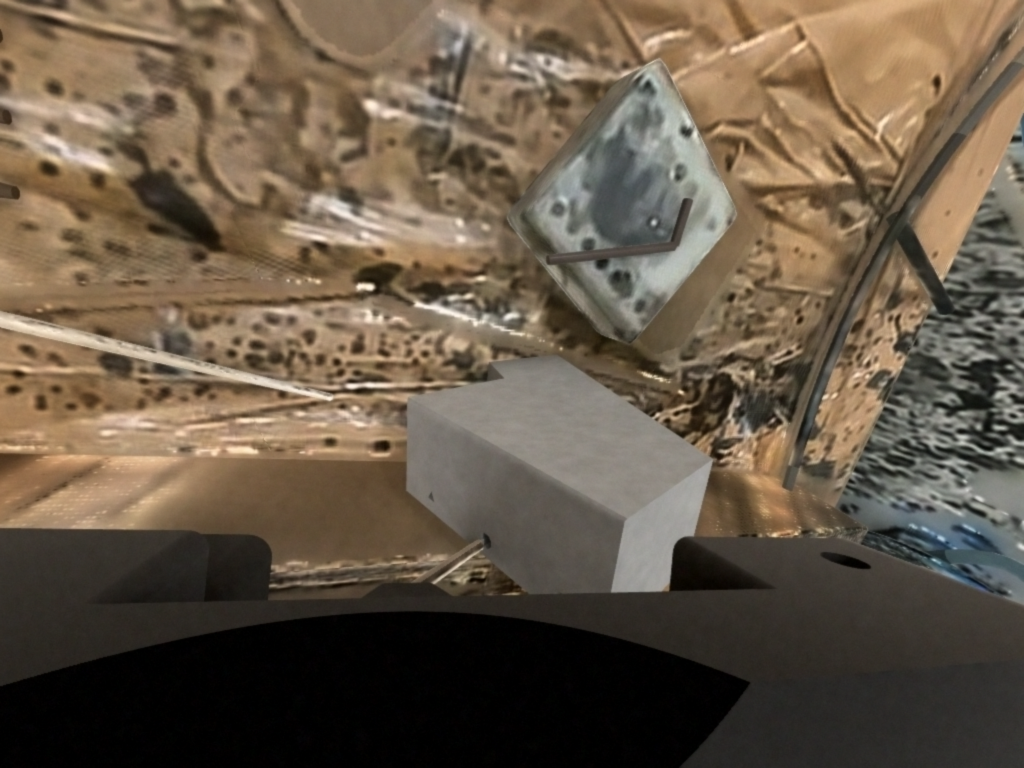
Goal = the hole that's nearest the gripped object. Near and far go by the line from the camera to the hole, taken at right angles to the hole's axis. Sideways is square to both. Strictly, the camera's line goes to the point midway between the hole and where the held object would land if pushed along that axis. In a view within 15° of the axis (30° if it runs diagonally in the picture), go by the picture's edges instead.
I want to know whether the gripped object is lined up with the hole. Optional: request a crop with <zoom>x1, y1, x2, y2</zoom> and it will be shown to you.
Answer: <zoom>410, 480, 530, 600</zoom>
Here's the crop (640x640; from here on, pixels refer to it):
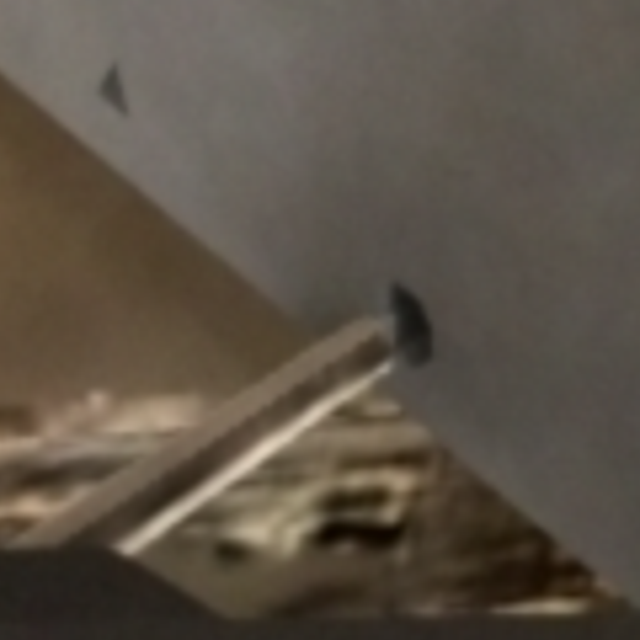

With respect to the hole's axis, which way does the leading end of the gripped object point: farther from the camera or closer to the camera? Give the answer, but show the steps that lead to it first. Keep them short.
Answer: If it were straight, the gripped object would be seen about 58° from end-on
It's seen about 51° from end-on
Its tail end leans 58 - 51 = 7° closer to the camera, so its leading end points farther from the camera
=> farther

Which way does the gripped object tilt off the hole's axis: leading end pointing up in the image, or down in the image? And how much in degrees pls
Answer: 5 degrees up

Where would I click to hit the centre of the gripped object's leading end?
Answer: (381, 337)

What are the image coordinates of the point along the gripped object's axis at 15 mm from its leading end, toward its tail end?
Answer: (202, 459)

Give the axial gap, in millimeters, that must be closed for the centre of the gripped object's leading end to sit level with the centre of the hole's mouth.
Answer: 1.6 mm

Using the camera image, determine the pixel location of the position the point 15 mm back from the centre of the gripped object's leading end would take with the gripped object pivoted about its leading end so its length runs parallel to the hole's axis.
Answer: (178, 446)

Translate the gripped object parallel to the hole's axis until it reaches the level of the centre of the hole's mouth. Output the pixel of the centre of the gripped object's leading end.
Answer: (401, 327)
